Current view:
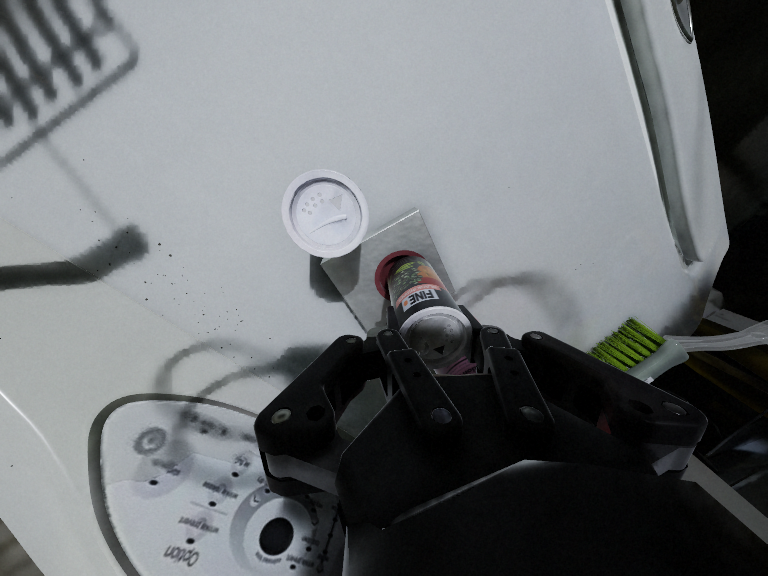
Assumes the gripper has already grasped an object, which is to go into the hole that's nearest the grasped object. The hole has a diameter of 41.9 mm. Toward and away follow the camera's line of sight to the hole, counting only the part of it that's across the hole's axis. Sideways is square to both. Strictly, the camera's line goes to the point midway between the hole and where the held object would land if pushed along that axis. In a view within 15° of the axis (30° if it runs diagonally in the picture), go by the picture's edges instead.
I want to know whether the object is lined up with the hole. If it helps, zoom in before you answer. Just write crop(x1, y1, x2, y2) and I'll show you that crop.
crop(330, 220, 490, 380)
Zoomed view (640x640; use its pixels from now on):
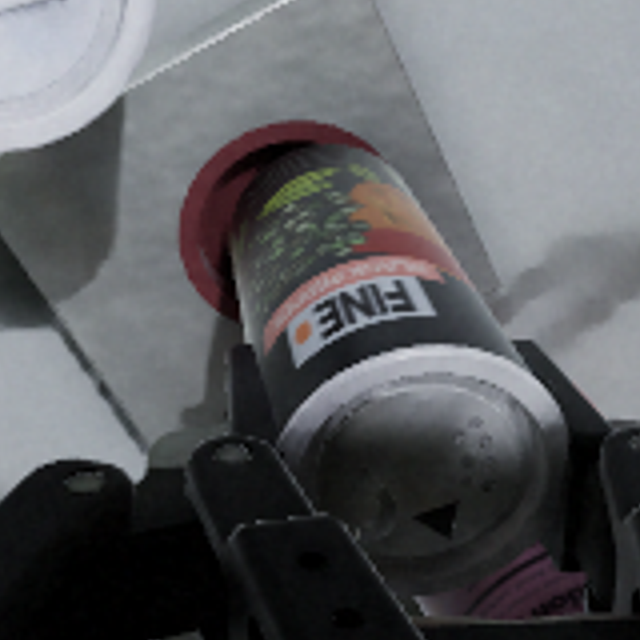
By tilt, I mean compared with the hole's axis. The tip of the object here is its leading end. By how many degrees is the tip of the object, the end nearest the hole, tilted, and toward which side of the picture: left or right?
2° to the right
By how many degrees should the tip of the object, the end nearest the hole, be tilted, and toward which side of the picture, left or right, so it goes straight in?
2° to the left
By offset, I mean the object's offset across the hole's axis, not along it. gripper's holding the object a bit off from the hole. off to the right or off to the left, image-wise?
to the right
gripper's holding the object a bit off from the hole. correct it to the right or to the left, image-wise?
to the left
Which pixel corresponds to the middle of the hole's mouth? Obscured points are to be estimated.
(292, 231)
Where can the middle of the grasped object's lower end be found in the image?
(323, 234)
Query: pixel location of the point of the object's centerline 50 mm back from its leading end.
(368, 348)
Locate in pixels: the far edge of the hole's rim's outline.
(326, 307)
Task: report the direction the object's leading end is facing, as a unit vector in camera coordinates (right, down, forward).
[-0.06, -0.43, 0.90]
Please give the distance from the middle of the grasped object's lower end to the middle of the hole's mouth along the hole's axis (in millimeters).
2.6 mm
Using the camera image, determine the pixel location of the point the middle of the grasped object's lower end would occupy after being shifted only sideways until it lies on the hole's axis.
(294, 236)
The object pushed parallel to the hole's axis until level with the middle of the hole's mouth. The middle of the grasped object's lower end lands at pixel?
(321, 229)
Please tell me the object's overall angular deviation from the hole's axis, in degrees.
2°
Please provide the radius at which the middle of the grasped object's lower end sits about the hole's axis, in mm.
6.4 mm
